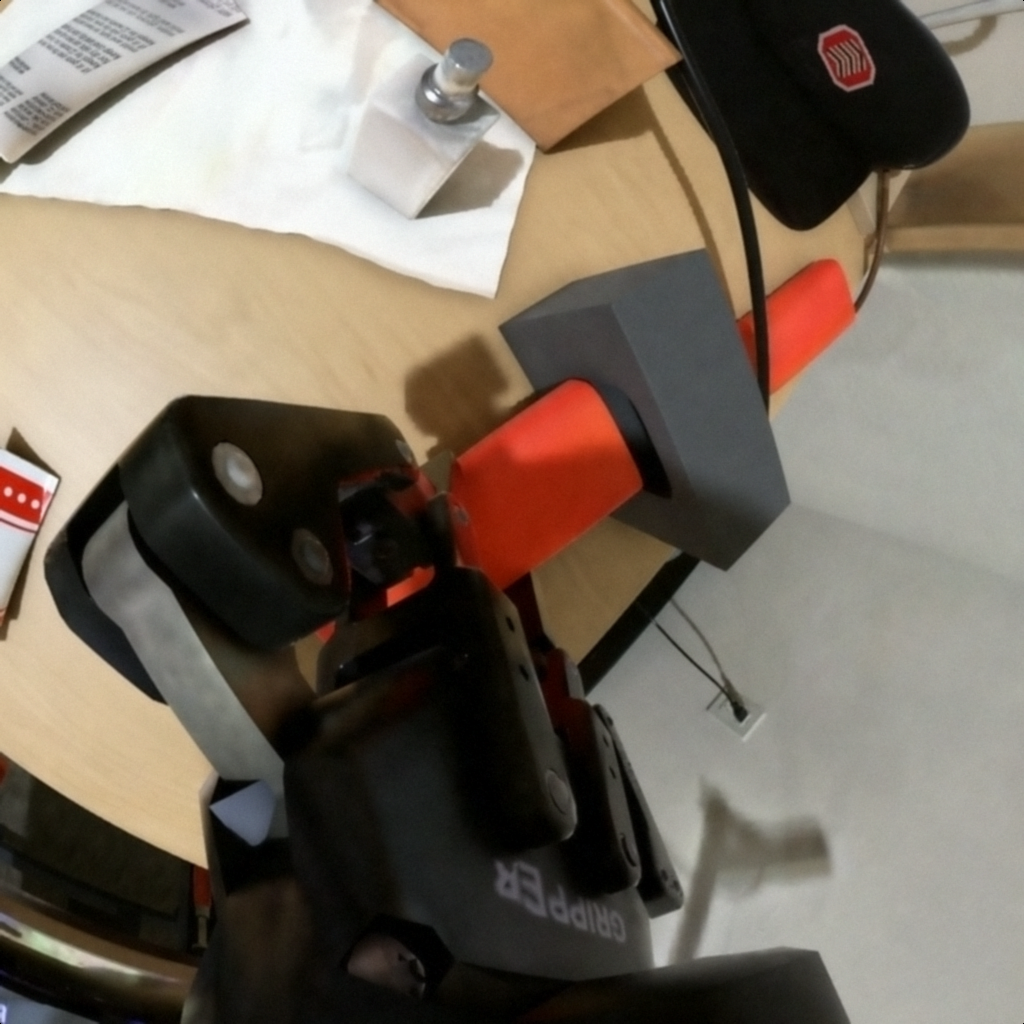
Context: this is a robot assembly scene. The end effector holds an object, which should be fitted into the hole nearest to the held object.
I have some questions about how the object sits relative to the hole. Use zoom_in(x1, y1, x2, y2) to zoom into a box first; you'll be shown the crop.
zoom_in(320, 280, 710, 670)
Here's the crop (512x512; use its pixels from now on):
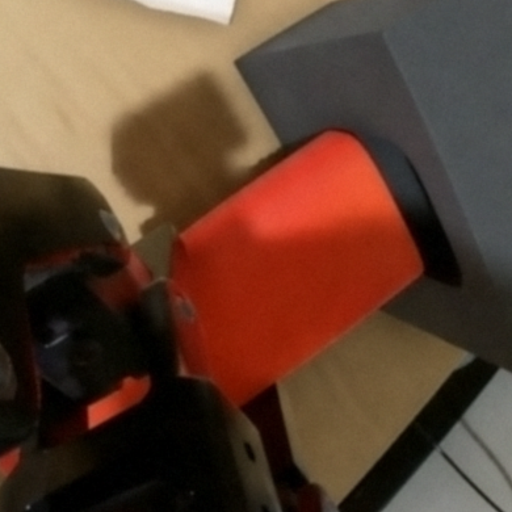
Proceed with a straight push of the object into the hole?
Not yet. Swing the object's tail end 3.5° nearer to the camera, pivoting on its leading end. Move the object 7 mm toward the bottom of the picture and 5 mm nearer to the camera. Then guide it straight in.
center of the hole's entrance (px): [410, 213]
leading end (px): [377, 202]
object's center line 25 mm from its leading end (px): [295, 262]
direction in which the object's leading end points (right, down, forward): [0.80, -0.59, 0.11]
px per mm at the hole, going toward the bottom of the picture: 4.3
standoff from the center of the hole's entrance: 3 mm
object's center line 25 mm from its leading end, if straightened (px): [298, 263]
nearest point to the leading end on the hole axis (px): [402, 220]
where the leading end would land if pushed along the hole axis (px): [384, 196]
